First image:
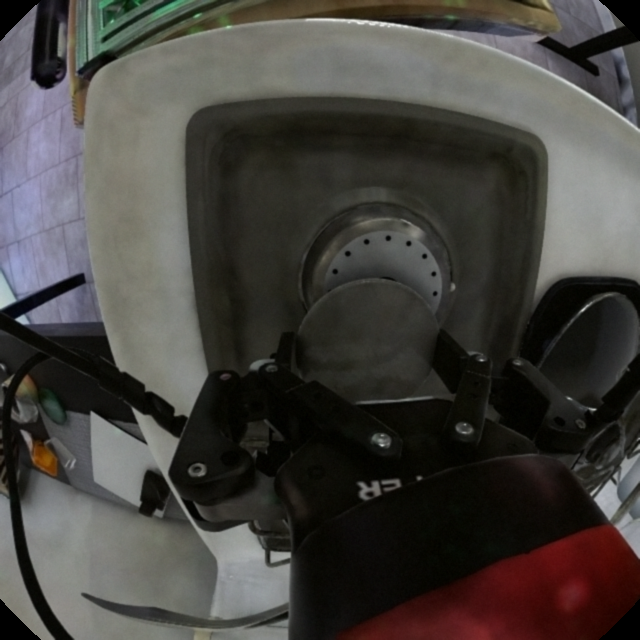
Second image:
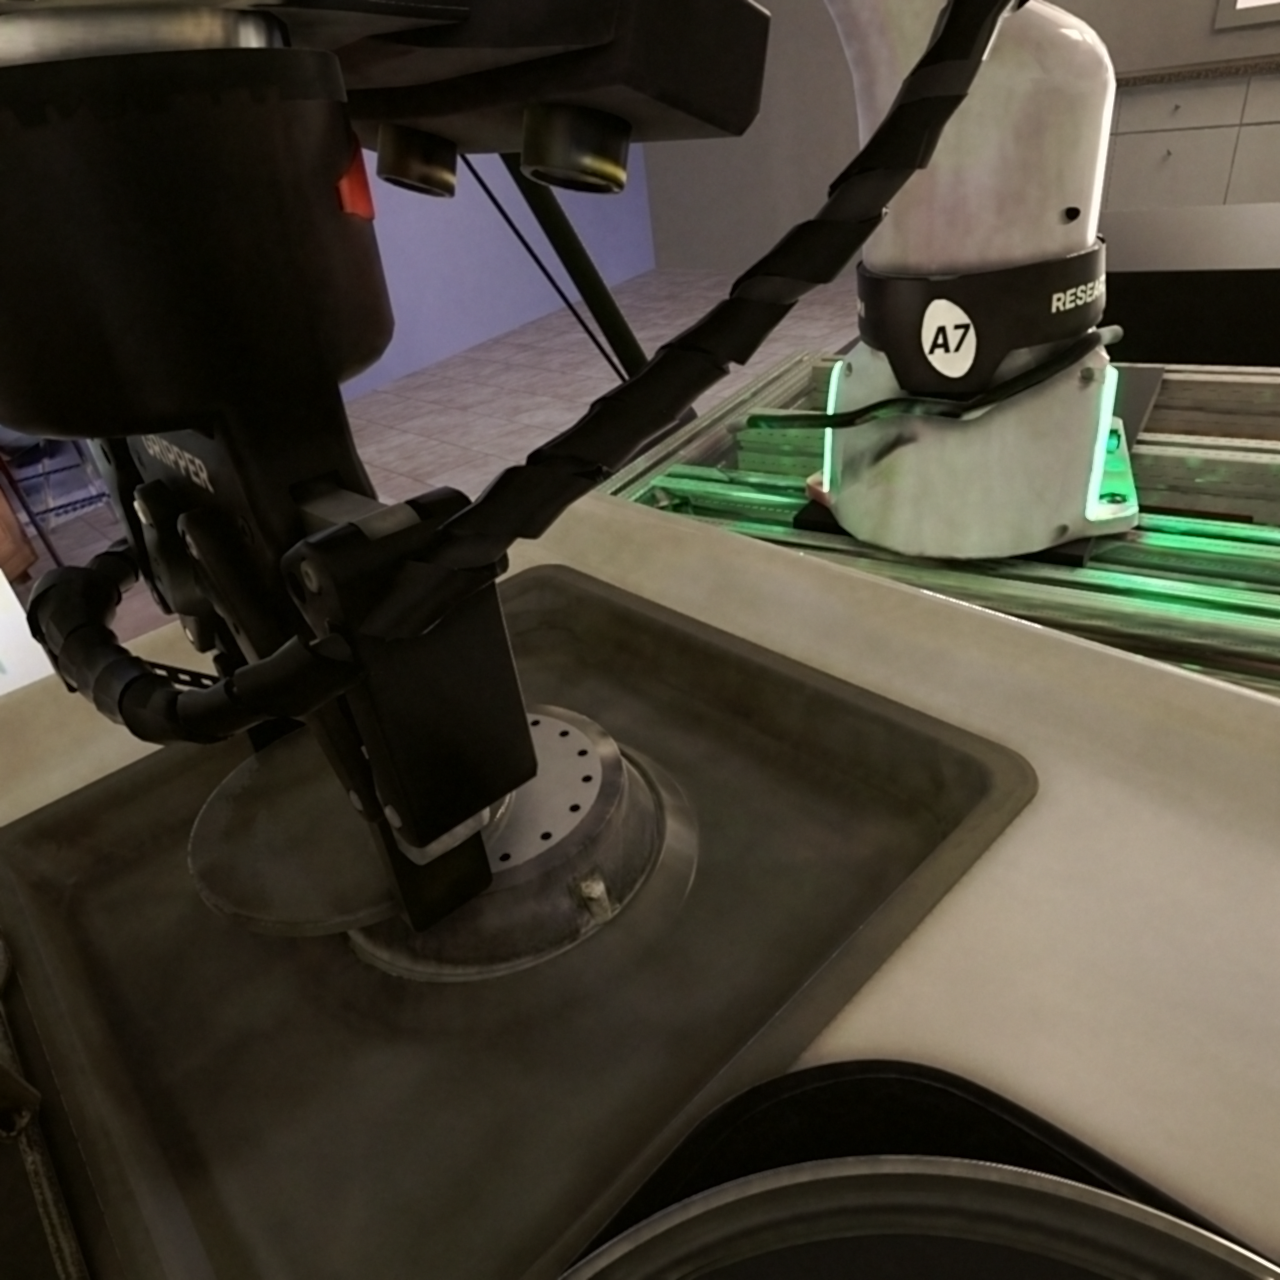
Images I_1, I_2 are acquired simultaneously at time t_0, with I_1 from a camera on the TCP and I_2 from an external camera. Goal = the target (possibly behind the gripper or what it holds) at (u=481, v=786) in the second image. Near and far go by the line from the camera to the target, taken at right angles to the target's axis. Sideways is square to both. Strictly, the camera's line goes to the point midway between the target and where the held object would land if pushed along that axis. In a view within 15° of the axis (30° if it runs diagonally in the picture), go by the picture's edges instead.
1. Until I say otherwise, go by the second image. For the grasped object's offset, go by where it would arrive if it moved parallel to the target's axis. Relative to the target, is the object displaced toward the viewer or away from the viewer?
Toward the viewer

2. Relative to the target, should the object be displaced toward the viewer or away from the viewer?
Away from the viewer

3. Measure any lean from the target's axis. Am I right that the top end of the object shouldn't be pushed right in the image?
Yes

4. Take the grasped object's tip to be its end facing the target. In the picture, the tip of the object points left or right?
left

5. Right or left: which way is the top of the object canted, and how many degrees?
Right, 2 degrees

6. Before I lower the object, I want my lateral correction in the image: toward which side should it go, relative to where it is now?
The right.

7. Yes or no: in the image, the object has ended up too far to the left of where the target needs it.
Yes
